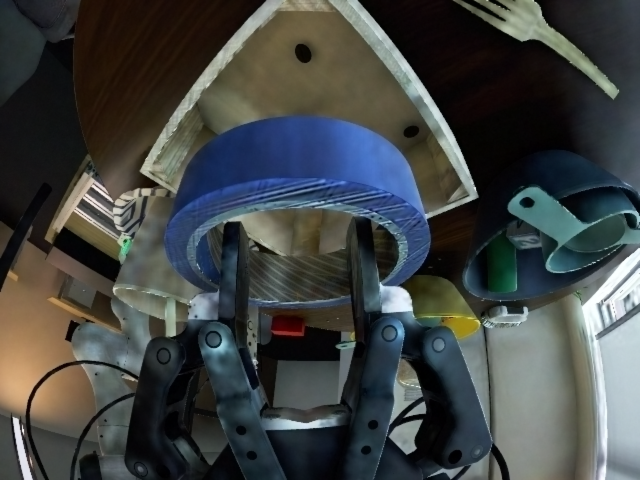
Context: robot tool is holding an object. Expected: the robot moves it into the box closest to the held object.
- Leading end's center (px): (297,214)
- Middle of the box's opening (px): (303,176)
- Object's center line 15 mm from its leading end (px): (297,245)
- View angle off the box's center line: 44°
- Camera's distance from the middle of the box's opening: 13.4 cm
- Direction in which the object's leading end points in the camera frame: [-0.05, -0.86, 0.51]
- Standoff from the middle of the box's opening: 25 mm
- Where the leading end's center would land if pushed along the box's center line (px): (303,172)

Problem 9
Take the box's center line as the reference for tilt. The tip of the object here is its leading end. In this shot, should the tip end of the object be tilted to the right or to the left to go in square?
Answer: It should be tilted to the right.

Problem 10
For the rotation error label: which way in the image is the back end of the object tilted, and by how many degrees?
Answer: Right, 7°

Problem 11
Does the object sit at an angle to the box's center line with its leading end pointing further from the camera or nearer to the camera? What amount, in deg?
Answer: 2° nearer
